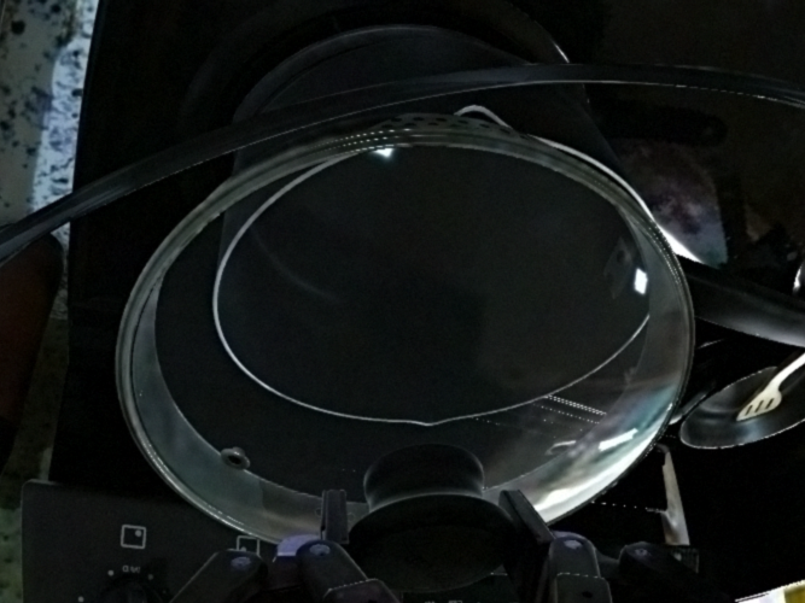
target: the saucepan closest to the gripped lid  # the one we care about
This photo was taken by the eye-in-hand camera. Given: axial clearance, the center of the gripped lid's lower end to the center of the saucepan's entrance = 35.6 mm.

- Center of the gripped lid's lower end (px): [409, 370]
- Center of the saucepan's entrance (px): [446, 321]
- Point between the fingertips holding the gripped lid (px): [419, 514]
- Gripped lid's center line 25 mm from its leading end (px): [416, 419]
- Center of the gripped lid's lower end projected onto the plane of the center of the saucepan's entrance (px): [399, 298]
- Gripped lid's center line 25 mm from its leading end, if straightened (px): [416, 428]
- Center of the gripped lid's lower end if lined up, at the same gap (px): [458, 389]
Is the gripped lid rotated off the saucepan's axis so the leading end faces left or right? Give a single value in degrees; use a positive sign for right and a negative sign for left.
-1.3
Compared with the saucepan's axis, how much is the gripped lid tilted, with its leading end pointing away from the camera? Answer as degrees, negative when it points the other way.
14.8
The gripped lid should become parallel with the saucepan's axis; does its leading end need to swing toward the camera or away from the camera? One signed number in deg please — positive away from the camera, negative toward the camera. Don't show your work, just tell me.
-14.8
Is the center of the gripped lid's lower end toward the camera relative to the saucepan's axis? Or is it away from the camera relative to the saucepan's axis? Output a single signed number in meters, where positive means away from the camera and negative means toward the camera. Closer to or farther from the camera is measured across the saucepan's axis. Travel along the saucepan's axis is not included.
-0.0215
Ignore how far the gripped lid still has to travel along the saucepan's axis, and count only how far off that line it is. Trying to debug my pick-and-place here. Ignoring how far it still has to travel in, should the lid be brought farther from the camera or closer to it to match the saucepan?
Farther
